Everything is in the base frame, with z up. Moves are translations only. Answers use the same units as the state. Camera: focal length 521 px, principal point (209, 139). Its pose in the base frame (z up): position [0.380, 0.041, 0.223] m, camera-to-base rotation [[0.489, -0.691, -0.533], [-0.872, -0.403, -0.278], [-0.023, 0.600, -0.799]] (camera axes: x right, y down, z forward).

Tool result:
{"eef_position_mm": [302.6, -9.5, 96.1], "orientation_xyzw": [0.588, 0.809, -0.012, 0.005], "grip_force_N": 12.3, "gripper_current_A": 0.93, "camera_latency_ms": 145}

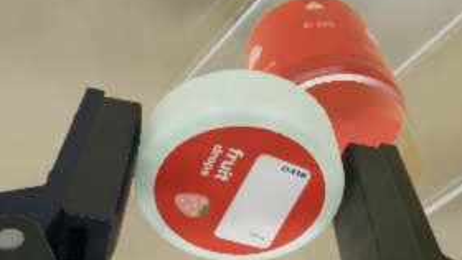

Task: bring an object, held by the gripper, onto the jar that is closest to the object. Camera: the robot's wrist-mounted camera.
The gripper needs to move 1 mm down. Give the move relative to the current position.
[0.0, 0.0, -1.0]
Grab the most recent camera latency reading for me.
145 ms
